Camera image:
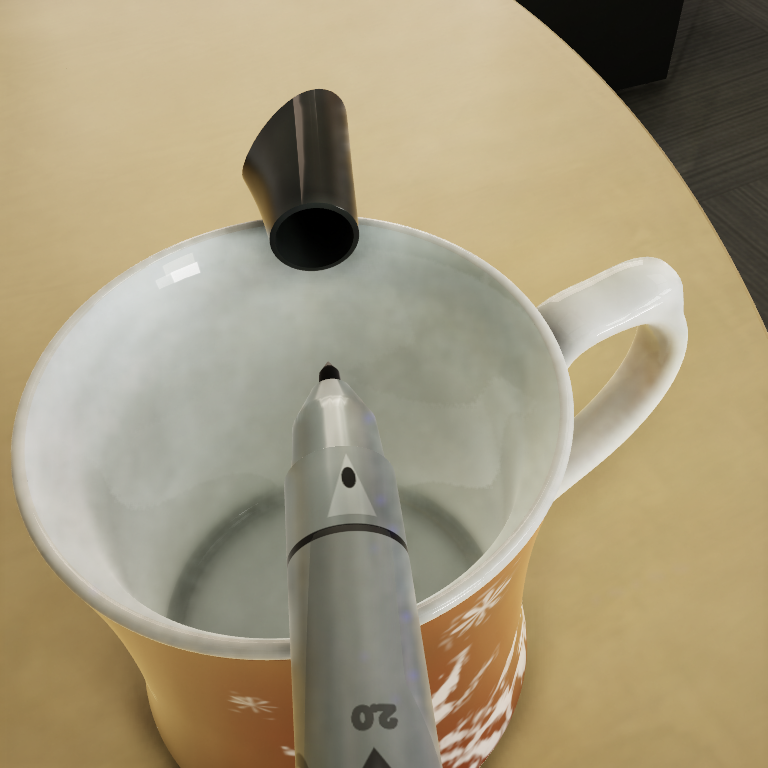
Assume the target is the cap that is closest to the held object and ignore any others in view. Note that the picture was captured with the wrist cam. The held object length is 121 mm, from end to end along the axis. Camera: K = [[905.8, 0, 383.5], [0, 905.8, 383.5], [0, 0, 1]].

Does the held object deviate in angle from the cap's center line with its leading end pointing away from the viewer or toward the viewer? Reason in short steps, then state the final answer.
Leading end at (327,361)
50 mm back along its center line: (357,659)
If it were straight, that would be at (362,676)
The difference has a component of 15.9 px toward the viewer
At about 3.49 px/mm, that's 15.9 / 3.49 = 4.6 mm
Its rear end leans asin(4.6 / 50) = 5° that way, so its leading end points away from the viewer
So: away
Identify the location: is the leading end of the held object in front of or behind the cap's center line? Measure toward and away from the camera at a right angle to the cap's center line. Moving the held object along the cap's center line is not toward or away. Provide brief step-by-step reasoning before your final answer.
Leading end at (327,361), cap at (314,238)
Gap along the axis ≈ 32.6 mm
Pushed straight in, it lands at (313,223)
Its miss has a component of 15.0 px toward the viewer
Scale that way ≈ 4.37 px/mm
Offset = 15.0 / 4.37 = 3.4 mm
So: in front
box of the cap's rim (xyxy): [275, 207, 353, 267]
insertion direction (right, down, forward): [-0.12, -0.76, 0.64]
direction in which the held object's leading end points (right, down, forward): [-0.11, -0.70, 0.71]
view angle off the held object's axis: 43°
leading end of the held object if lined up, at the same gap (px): (329,375)
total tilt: 5°
